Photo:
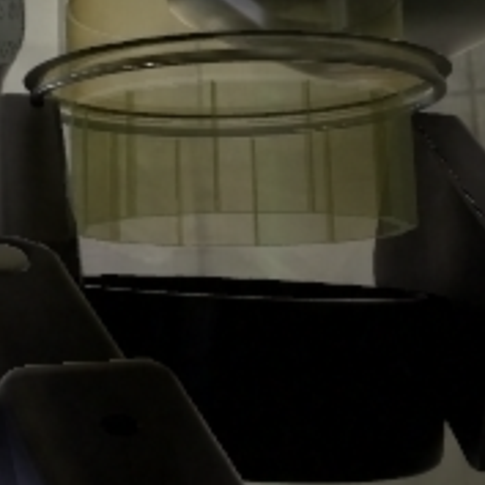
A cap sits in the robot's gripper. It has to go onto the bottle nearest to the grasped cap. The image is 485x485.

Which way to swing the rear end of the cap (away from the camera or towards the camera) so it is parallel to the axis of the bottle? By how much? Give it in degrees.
7° towards
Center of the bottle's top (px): (239, 231)
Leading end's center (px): (240, 285)
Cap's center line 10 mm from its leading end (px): (238, 386)
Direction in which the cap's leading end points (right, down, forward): [0.04, -0.99, 0.12]
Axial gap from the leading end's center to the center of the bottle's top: 5.3 mm
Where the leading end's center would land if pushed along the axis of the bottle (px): (237, 231)
